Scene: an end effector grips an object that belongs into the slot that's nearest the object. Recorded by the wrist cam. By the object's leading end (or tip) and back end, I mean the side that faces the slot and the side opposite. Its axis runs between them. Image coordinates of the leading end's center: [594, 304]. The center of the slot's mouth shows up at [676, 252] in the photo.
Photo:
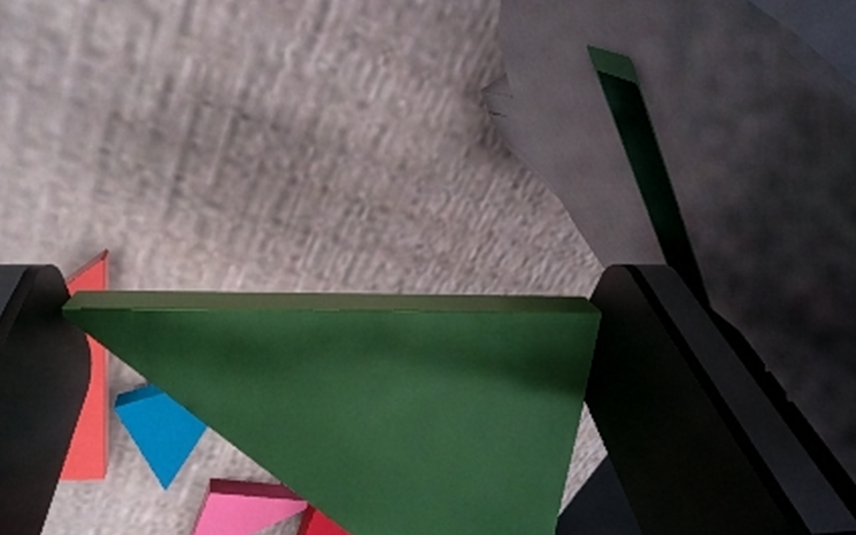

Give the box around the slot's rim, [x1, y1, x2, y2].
[596, 69, 736, 388]
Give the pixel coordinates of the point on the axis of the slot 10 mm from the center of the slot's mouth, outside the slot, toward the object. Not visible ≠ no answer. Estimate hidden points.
[614, 290]
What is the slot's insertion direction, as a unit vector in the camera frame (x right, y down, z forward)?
[0.83, -0.55, -0.11]
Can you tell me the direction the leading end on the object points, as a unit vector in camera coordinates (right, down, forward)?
[0.75, -0.65, -0.15]
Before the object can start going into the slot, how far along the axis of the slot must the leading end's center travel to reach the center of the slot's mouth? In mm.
13.4 mm
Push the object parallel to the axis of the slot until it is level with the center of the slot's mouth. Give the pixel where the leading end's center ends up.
[676, 253]
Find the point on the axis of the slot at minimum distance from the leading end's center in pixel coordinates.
[594, 303]
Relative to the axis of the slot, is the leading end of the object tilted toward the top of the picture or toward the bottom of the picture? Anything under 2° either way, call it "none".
up
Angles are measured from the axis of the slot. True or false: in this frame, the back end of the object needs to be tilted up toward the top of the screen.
True
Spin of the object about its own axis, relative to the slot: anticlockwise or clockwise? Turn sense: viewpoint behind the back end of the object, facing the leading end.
anticlockwise
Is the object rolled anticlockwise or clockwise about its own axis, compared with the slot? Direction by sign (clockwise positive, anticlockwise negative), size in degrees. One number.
-10
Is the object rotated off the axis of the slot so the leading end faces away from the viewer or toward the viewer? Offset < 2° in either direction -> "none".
toward
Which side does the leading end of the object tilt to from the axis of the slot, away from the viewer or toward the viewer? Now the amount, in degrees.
toward, 4°
